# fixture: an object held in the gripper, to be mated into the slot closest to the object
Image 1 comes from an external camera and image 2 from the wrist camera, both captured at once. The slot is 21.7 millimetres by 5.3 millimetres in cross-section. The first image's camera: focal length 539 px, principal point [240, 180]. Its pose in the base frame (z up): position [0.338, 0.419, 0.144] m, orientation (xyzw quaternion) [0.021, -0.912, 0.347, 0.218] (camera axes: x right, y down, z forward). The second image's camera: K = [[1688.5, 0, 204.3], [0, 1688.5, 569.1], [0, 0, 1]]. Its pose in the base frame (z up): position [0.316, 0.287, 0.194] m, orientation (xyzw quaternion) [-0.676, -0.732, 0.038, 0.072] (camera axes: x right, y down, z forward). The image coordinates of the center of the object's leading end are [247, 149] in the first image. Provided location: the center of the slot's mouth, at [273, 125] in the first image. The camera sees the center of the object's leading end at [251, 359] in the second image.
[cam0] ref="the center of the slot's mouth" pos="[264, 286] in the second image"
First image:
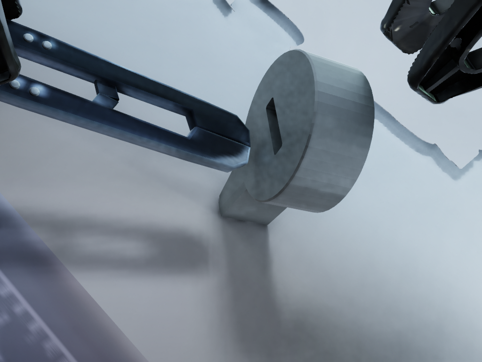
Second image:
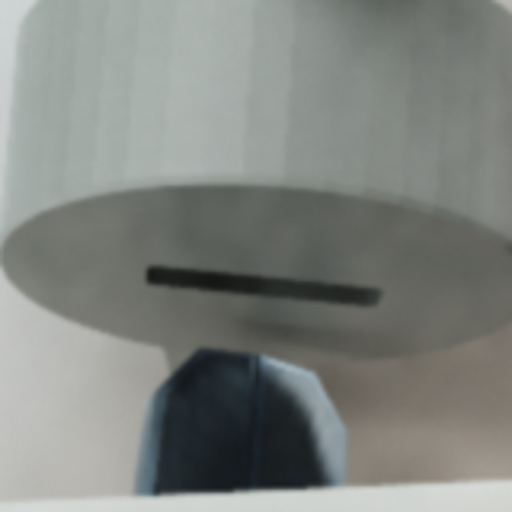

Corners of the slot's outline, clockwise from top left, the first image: [273, 96], [282, 145], [274, 156], [265, 107]
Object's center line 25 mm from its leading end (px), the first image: [180, 124]
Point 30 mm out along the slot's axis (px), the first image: [184, 102]
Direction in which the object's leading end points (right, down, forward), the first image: [0.84, 0.28, 0.47]
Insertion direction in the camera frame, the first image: [0.90, 0.19, 0.38]
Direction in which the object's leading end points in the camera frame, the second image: [0.07, -0.95, 0.29]
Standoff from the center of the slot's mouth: 3.4 mm
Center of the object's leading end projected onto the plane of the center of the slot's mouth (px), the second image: [253, 326]
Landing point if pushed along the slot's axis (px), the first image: [256, 151]
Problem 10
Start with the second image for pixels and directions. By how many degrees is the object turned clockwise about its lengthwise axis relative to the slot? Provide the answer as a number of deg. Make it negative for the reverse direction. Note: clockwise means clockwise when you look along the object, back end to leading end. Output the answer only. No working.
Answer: 15
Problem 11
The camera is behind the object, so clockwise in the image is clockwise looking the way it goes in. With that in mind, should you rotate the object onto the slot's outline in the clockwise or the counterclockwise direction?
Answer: Rotate it in the counterclockwise direction.
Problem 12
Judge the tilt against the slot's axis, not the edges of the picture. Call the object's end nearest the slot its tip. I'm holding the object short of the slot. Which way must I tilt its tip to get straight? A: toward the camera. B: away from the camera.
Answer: A
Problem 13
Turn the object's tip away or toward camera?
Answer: toward
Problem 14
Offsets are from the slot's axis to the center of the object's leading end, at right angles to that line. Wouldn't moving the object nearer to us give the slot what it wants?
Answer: Yes
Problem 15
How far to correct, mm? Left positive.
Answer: -0.7 mm
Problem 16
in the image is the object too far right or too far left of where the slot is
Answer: too far left
